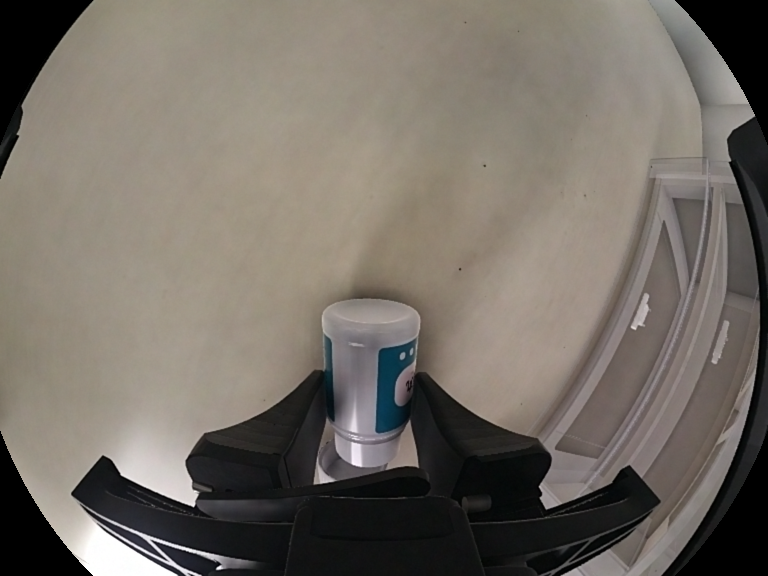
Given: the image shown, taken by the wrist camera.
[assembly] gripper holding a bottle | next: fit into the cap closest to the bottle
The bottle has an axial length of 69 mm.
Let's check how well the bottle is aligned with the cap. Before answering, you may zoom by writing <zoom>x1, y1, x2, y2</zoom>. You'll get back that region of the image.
<zoom>230, 290, 480, 540</zoom>
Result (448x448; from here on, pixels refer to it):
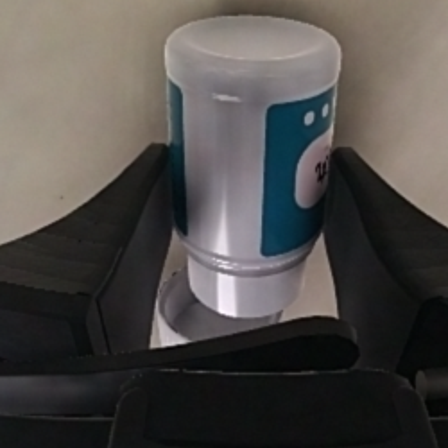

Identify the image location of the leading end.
(246, 276)

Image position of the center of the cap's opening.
(220, 300)

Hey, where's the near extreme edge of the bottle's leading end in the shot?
(247, 317)

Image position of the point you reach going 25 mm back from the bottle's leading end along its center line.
(248, 204)

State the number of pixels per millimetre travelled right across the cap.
3.6

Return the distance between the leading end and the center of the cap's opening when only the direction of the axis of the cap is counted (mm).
10

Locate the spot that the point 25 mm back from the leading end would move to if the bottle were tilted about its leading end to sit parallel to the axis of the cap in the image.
(249, 204)

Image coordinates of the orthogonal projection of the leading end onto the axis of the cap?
(220, 275)

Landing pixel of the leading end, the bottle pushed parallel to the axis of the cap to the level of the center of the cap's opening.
(246, 300)

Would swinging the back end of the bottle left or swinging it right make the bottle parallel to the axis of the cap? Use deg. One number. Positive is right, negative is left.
1
